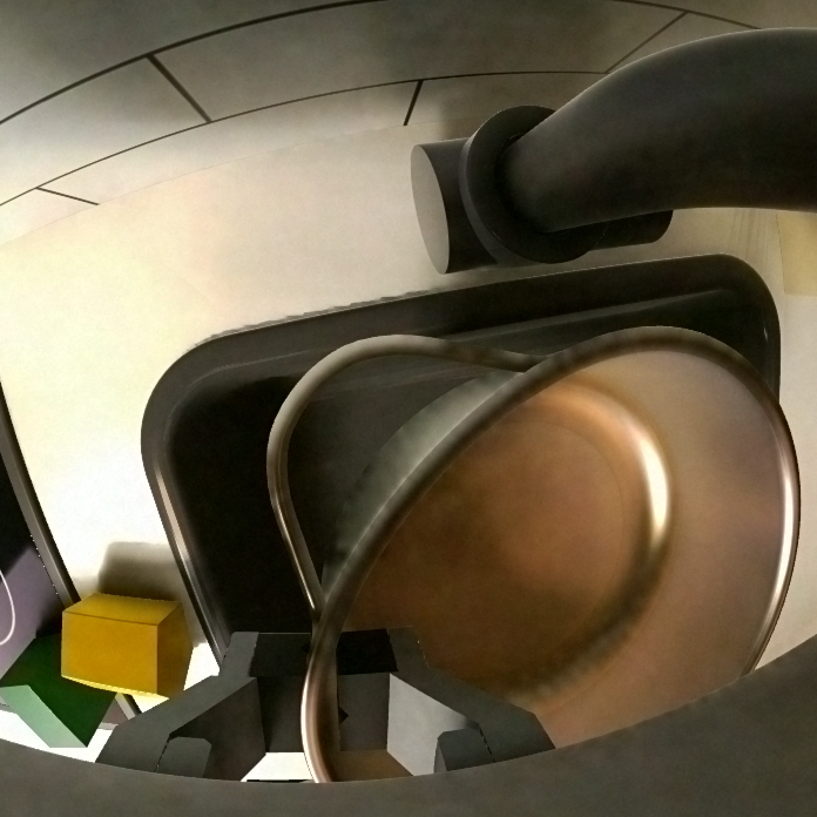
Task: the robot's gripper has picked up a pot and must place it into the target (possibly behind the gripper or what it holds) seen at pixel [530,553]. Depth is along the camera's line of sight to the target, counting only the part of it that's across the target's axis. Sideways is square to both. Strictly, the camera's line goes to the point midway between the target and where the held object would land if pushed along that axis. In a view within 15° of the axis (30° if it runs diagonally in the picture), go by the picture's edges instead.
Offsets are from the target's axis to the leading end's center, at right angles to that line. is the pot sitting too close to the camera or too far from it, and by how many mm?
too close to the camera, 22 mm
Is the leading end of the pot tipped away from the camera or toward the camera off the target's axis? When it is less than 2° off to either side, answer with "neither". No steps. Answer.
away
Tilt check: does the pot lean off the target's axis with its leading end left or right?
left
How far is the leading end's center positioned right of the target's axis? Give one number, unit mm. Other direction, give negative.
-6
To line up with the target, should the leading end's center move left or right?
right
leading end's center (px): [512, 561]
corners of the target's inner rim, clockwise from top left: [142, 387], [769, 275], [731, 624], [268, 735]
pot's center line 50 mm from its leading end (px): [619, 654]
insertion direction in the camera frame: [0.08, -0.23, 0.97]
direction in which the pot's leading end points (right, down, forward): [-0.06, -0.07, 1.00]
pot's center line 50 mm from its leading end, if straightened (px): [579, 691]
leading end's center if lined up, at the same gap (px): [557, 598]
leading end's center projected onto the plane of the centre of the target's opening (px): [489, 518]
